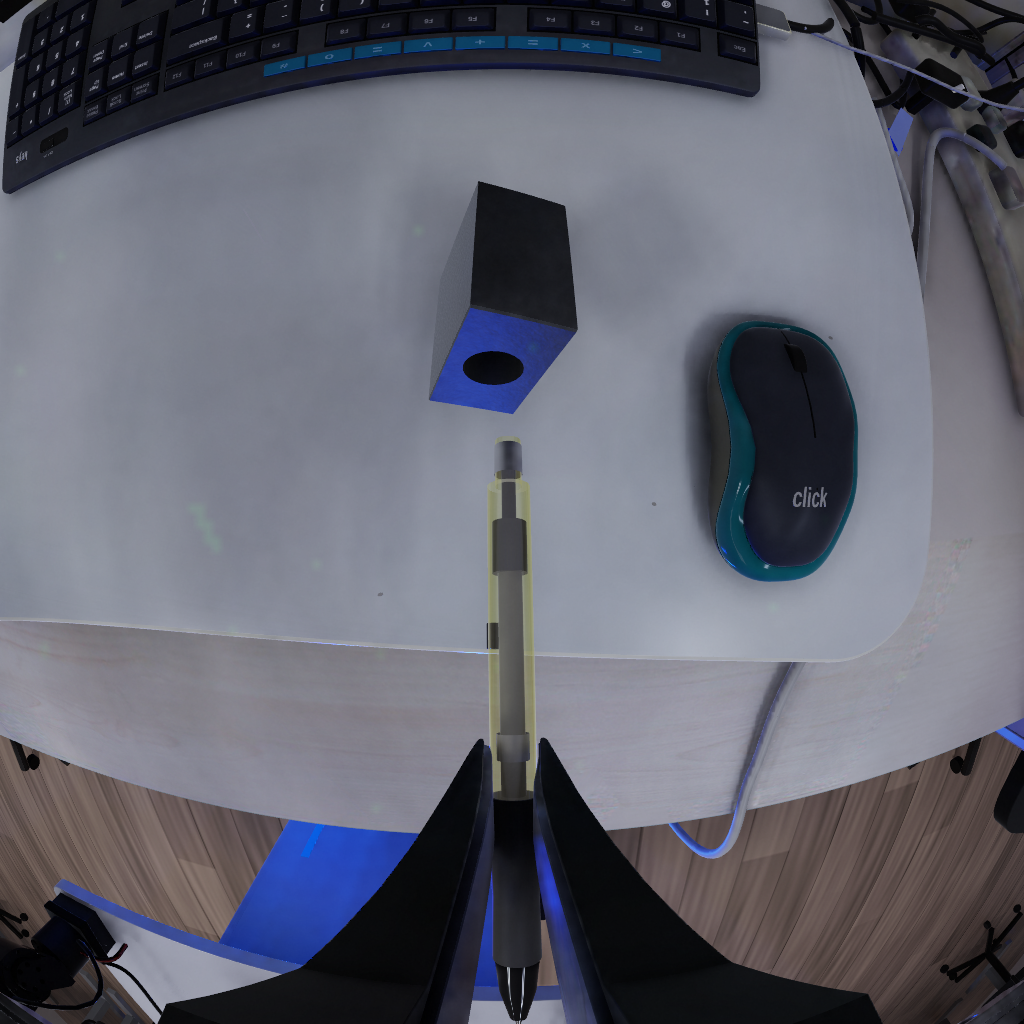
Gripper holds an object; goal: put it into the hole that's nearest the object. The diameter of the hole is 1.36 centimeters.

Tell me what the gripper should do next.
Move the object 3.5 mm left and 11.4 mm closer to the camera. Then push it straight in.
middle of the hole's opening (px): (493, 368)
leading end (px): (507, 441)
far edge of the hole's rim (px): (493, 385)
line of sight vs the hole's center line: 56°
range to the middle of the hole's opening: 11.5 cm
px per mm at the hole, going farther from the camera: 2.5
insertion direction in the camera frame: [0.00, -0.95, 0.31]
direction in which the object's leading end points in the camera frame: [-0.02, -0.95, 0.31]
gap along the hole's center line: 12.6 mm
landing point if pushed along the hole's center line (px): (507, 395)
